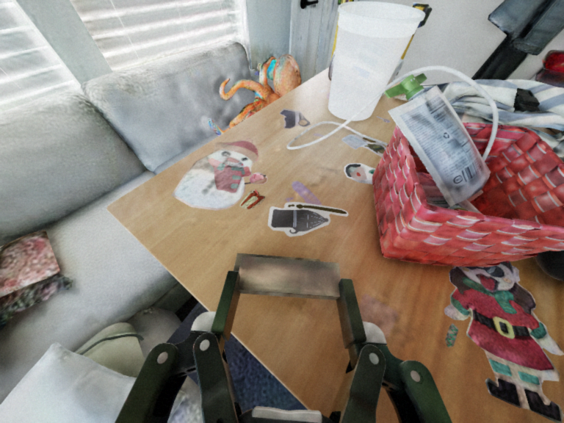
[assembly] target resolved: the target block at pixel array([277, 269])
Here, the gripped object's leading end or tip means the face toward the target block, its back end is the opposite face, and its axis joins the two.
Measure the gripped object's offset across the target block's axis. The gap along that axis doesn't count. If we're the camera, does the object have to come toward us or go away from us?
away from us
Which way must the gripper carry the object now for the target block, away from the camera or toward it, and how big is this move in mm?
Away from the camera, 10 mm.
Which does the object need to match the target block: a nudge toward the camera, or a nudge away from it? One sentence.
It needs a nudge away from the camera.
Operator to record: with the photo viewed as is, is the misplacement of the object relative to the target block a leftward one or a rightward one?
Rightward
